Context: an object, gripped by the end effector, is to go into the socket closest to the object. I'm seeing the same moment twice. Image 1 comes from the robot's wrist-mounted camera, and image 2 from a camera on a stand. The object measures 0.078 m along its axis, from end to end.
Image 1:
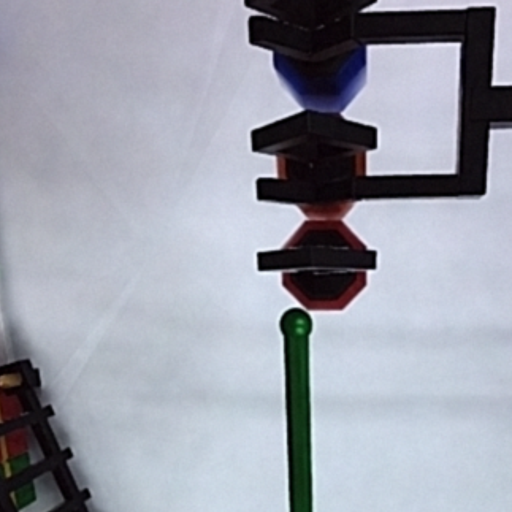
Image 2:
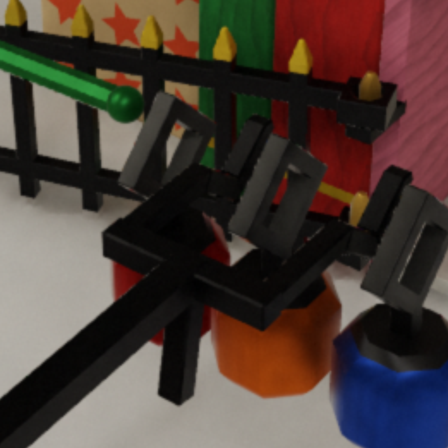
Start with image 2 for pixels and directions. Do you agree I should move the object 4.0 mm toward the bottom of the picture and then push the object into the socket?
Yes. It's already straight, so go ahead.
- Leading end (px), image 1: x=295, y=307
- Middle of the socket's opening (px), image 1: x=314, y=150
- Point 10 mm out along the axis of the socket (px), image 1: x=315, y=221
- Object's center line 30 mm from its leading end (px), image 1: x=300, y=486
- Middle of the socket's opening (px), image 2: x=268, y=193
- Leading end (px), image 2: x=140, y=110
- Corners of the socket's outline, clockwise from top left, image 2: x=269, y=155, x=294, y=171, x=267, y=230, x=242, y=217
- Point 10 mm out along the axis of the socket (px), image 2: x=203, y=167
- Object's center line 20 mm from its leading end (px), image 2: x=30, y=67
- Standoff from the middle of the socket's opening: 22.8 mm
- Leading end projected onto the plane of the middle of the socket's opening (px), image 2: x=283, y=166
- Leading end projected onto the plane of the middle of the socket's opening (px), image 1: x=290, y=146
